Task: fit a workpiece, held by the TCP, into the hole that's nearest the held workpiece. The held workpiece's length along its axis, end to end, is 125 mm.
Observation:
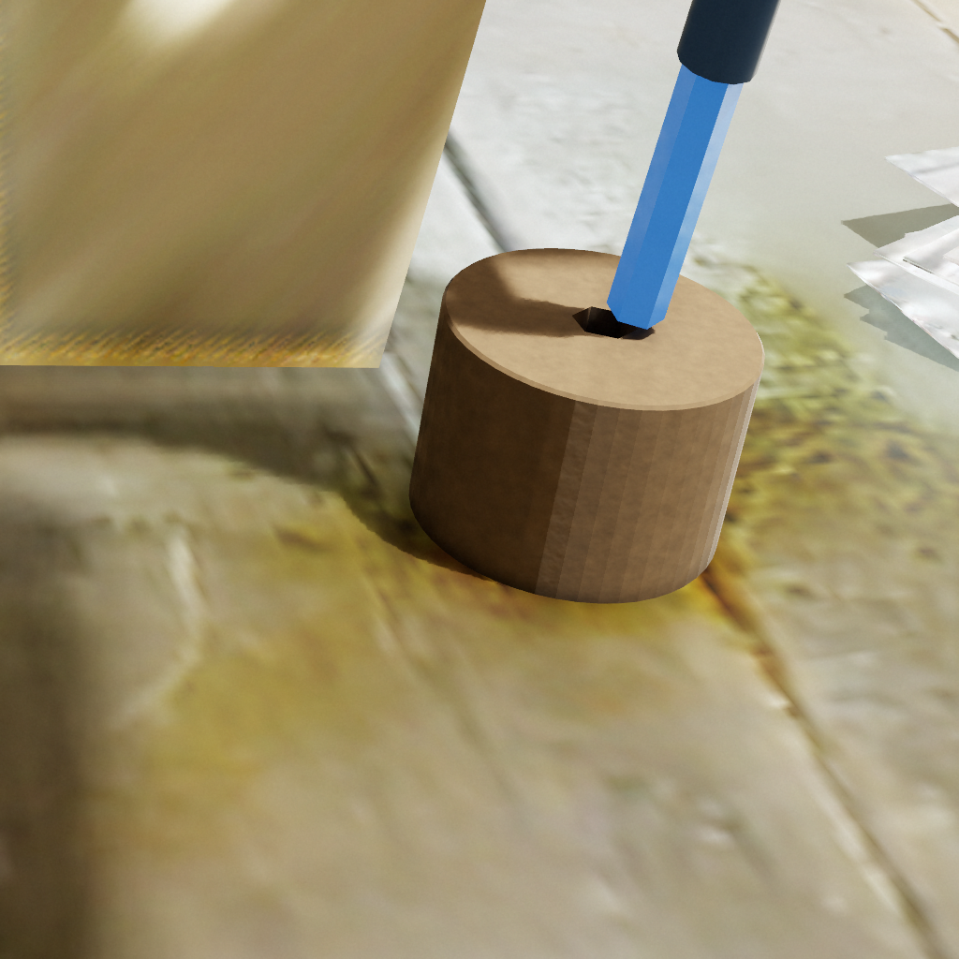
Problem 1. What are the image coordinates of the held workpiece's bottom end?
[635, 310]
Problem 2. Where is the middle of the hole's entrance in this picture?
[604, 322]
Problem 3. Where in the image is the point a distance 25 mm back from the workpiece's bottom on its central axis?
[678, 177]
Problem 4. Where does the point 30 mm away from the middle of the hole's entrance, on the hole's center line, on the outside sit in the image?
[642, 147]
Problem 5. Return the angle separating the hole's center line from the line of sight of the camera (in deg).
63
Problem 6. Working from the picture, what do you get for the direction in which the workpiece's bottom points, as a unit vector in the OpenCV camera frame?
[-0.22, 0.75, 0.62]
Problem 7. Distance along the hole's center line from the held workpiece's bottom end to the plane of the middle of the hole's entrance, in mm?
2.8 mm
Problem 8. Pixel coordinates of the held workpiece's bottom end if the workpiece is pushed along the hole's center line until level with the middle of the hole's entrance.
[631, 326]
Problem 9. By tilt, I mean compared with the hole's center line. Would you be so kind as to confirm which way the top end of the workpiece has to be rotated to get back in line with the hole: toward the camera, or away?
Away
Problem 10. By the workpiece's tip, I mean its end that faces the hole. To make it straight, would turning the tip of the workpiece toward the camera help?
Yes
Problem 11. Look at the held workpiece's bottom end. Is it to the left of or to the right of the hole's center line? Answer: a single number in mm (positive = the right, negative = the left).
+4.3
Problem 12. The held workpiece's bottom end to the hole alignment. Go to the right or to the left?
Left
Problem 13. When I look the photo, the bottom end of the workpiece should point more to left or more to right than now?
right
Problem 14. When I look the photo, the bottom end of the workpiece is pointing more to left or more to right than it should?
left
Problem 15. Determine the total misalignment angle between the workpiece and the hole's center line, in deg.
9
